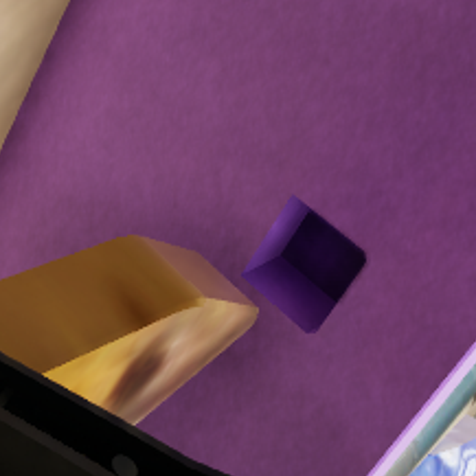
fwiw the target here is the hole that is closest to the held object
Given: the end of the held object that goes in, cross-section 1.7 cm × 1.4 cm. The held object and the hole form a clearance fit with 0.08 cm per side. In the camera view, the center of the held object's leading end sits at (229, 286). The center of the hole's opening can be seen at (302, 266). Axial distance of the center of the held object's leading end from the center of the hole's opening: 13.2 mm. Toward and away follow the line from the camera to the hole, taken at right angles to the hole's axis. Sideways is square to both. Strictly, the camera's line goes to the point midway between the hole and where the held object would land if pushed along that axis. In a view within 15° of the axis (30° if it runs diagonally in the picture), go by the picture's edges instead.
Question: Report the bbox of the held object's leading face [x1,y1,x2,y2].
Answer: [194, 249, 265, 323]
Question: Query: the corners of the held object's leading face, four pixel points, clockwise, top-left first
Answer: (203, 249), (265, 307), (256, 323), (194, 265)
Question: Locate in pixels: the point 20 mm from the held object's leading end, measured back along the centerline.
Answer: (148, 323)
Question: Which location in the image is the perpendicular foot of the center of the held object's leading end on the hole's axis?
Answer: (263, 287)
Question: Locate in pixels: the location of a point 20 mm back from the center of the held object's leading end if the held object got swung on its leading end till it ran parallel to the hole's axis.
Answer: (158, 323)
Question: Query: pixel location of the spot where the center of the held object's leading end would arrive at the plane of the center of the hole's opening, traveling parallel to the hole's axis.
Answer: (269, 265)
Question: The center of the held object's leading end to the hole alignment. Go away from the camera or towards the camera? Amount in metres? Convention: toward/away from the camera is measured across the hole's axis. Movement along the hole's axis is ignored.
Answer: 0.005 m towards
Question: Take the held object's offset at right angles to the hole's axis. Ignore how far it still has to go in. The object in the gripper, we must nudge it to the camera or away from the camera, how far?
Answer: To the camera, 5 mm.
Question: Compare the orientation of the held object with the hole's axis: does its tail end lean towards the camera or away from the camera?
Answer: away
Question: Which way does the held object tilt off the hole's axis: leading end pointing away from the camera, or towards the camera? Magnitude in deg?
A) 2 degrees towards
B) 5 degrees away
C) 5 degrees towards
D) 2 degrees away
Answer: C
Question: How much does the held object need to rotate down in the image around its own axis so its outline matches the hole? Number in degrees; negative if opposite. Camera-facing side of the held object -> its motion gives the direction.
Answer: 1
